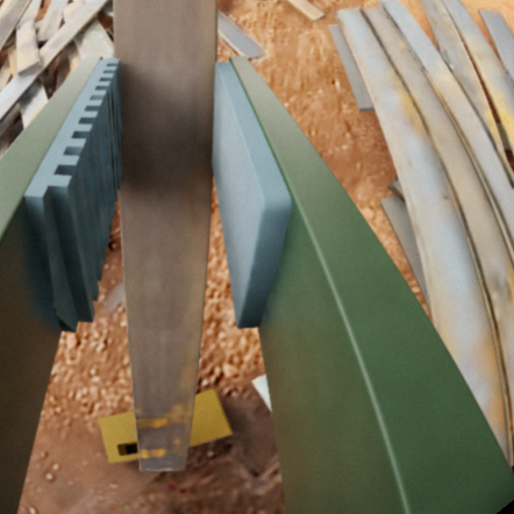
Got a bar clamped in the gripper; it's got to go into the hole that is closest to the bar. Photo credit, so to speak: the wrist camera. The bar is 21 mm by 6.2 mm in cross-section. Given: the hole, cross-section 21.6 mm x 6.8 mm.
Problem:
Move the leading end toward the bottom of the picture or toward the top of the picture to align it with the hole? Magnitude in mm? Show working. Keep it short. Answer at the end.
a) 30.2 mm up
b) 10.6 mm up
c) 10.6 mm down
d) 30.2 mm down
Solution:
Leading end at (162, 465), hole at (138, 446)
Gap along the axis ≈ 7.2 mm
Pushed straight in, it lands at (165, 465)
Its miss has a component of 18.5 px toward the bottom of the picture
Scale that way ≈ 1.74 px/mm
Offset = 18.5 / 1.74 = 10.6 mm
Answer: b
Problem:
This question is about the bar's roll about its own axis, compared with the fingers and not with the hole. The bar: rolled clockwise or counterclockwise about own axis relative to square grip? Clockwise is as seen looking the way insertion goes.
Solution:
counterclockwise
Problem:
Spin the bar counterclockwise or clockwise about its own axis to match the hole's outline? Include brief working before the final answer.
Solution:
Across its leading end, its midline runs from (140, 466) to (185, 464)
Matched to the hole, that would run from (140, 469) to (184, 461)
So it's rolled about 12° clockwise
Answer: counterclockwise
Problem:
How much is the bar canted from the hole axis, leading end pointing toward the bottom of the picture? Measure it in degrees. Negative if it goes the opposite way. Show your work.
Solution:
Leading end at (162, 465)
50 mm back along its center line: (163, 423)
If it were straight, that would be at (139, 470)
The difference has a component of 47.8 px toward the top of the picture
At about 2.32 px/mm, that's 47.8 / 2.32 = 20.6 mm
Its tail end leans asin(20.6 / 50) = 24° that way, so its leading end points toward the bottom of the picture
Answer: +24
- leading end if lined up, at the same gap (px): (135, 446)
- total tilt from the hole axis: 26°
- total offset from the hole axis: 16.9 mm
